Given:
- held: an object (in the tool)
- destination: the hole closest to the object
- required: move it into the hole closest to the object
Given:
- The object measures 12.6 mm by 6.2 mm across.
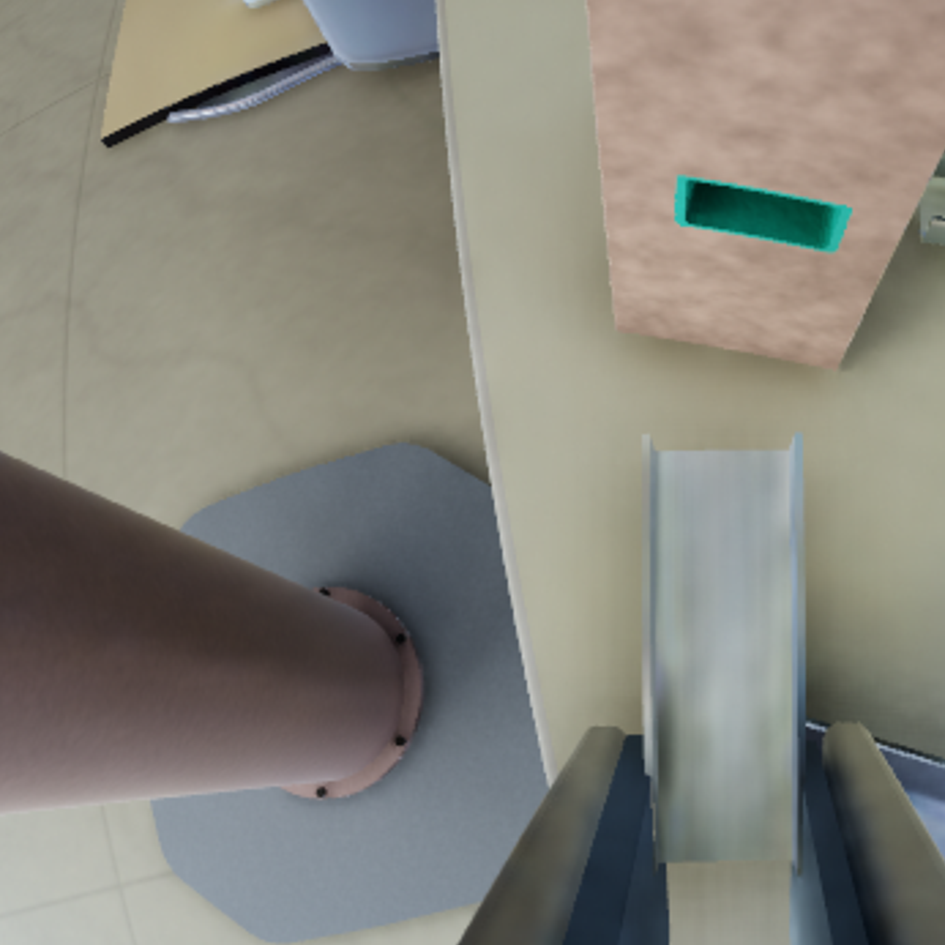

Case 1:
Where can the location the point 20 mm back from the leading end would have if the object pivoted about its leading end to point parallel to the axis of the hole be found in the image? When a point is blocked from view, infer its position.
x=679, y=679

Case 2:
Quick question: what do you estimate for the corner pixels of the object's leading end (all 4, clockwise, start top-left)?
x=642, y=434, x=802, y=432, x=795, y=452, x=648, y=453

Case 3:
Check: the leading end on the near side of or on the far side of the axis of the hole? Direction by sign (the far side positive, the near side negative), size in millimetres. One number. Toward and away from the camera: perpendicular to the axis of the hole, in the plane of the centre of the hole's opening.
-0.3

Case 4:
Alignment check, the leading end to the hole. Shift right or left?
Left

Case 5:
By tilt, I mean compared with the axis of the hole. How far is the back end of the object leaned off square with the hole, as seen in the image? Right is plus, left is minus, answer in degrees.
10°

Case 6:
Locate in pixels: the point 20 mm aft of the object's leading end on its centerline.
x=724, y=684

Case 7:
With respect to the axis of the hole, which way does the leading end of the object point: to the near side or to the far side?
Near side

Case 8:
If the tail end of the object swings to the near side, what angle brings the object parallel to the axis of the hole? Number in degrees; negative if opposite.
5

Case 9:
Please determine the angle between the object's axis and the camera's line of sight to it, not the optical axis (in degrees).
75

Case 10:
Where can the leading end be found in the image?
x=722, y=442

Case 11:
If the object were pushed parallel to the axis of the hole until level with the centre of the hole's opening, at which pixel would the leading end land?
x=767, y=214

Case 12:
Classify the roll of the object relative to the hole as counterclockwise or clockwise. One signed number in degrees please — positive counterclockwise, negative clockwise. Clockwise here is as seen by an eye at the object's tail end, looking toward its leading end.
3

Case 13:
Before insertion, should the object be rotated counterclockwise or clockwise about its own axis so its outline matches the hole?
Clockwise
